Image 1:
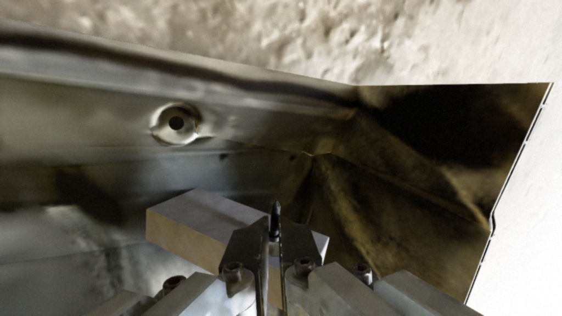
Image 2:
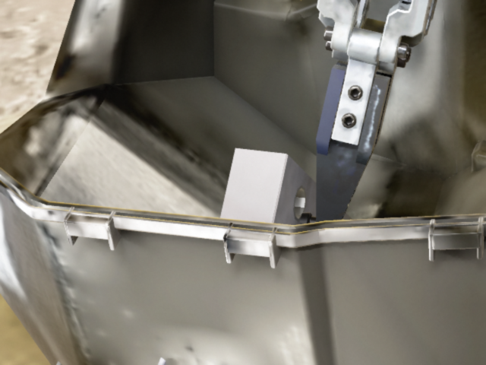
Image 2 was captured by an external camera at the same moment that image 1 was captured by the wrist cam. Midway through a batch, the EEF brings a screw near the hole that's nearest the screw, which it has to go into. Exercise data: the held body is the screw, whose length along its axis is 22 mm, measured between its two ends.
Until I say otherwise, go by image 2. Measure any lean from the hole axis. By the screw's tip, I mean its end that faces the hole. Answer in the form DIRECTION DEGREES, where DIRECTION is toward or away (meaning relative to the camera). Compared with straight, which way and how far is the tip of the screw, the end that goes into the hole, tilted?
toward 5
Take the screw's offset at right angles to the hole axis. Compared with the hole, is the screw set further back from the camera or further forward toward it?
Further back
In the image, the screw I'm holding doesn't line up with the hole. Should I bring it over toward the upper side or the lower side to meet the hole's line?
upper
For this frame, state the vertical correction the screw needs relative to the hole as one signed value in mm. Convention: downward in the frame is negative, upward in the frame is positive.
+6 mm
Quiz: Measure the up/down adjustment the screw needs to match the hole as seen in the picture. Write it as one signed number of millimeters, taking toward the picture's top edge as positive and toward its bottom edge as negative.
+6 mm
